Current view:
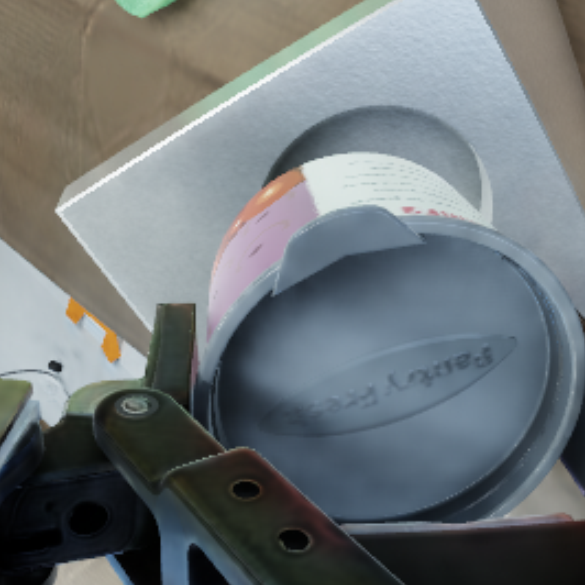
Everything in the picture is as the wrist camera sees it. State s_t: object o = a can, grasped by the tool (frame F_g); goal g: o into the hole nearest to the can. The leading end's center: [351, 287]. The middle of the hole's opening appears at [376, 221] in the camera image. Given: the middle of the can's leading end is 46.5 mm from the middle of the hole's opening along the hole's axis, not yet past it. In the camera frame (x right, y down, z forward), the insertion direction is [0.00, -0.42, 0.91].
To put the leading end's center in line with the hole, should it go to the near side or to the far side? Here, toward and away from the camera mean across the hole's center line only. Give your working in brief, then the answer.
Leading end at [351, 287], hole at [376, 221]
Gap along the axis ≈ 46.5 mm
Pushed straight in, it lands at [331, 204]
Its miss has a component of 29.8 px to the near side
Scale that way ≈ 3.41 px/mm
Offset = 29.8 / 3.41 = 8.7 mm
Answer: far side

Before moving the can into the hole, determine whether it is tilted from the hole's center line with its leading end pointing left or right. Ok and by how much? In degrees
left, 3°

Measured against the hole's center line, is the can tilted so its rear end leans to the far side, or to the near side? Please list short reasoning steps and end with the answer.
If it were straight, the can would be seen about 29° from end-on
It's seen about 25° from end-on
Its rear end leans 29 - 25 = 4° to the near side, so its leading end points to the far side
Answer: near side
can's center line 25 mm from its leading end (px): [370, 340]
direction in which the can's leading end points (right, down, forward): [-0.03, -0.35, 0.94]
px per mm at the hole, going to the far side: 3.4
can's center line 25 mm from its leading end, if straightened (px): [366, 349]
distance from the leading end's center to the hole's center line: 13.4 mm
